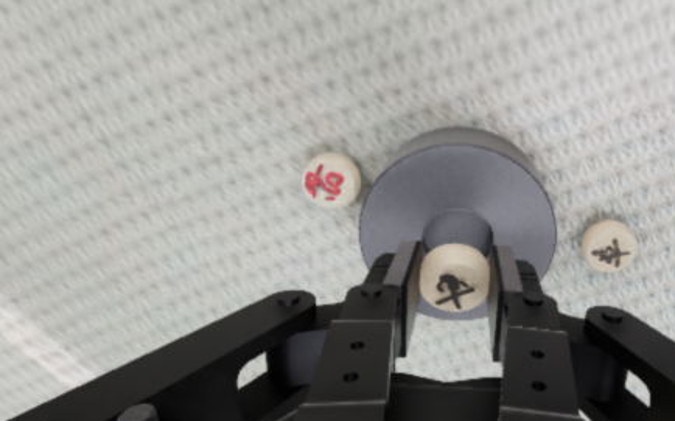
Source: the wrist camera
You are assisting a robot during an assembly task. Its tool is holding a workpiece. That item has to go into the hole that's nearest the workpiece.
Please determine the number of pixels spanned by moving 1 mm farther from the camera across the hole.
2.1
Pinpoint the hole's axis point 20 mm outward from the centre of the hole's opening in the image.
x=456, y=264
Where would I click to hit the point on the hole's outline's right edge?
x=493, y=242
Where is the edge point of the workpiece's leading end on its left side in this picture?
x=421, y=265
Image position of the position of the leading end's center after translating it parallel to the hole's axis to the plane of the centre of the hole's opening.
x=458, y=230
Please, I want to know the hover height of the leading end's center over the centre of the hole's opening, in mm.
30.3 mm
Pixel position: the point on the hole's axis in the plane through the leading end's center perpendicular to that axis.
x=455, y=278
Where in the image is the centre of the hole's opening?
x=457, y=240
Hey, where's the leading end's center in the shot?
x=455, y=267
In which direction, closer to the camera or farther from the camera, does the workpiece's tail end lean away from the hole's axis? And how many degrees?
Farther, 12°
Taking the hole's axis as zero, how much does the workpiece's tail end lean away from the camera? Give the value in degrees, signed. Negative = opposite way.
12
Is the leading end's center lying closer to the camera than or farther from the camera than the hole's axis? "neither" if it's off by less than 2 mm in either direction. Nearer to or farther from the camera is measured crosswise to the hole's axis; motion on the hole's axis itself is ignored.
Closer
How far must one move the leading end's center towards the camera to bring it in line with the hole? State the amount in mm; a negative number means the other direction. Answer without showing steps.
-4.6
